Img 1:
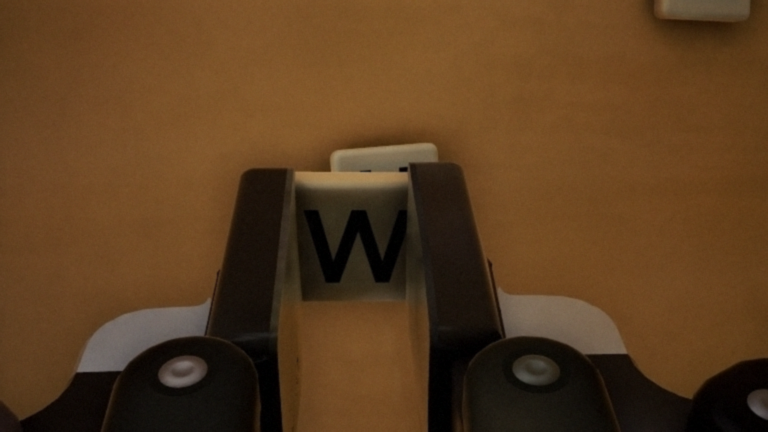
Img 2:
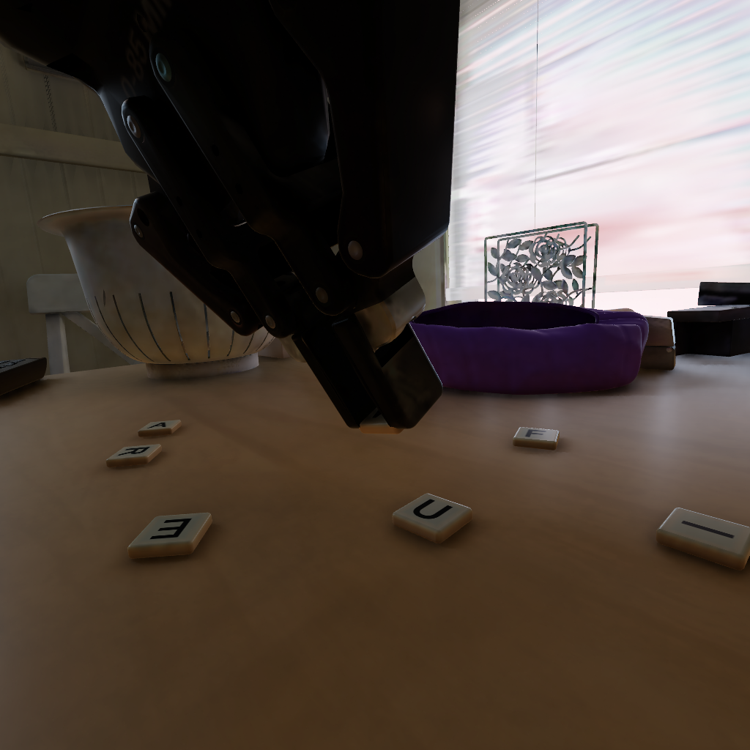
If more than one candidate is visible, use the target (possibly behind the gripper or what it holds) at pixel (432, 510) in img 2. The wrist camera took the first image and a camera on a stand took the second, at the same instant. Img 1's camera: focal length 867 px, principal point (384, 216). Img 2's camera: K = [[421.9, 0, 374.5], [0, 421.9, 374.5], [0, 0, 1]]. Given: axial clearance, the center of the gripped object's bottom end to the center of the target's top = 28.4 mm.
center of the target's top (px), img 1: (390, 201)
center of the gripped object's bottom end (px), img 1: (355, 230)
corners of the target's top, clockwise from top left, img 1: (332, 150), (439, 142), (445, 249), (340, 260)
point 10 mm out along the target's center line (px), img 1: (406, 206)
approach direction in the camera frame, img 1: [-0.25, -0.10, 0.96]
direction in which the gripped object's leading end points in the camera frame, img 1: [-0.05, -0.48, 0.88]
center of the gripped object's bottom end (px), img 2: (397, 417)
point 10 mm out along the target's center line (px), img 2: (431, 480)
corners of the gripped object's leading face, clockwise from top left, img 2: (360, 434), (394, 402), (434, 400), (399, 435)
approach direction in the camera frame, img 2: [0.06, 0.98, 0.18]
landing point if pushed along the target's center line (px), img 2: (401, 499)
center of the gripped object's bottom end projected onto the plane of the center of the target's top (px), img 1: (319, 210)

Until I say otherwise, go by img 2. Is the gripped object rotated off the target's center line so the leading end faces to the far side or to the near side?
far side

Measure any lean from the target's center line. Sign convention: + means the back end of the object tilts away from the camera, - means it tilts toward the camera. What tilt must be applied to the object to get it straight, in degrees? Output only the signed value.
+9

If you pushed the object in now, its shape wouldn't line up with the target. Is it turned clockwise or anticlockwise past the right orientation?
It's turned clockwise past it.

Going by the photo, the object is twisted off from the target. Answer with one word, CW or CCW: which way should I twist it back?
CCW

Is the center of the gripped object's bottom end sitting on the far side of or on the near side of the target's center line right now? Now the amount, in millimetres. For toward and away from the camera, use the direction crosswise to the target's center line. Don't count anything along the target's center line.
7.7 mm to the far side

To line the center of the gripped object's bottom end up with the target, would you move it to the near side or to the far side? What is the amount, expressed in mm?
7.7 mm to the near side

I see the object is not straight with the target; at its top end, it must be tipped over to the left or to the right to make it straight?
It must be tipped to the right.

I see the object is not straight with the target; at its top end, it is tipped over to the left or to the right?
It is tipped to the left.

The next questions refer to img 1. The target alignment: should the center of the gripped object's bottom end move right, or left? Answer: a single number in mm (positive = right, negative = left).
12.5

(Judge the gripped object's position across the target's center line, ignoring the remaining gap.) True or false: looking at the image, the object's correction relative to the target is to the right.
True
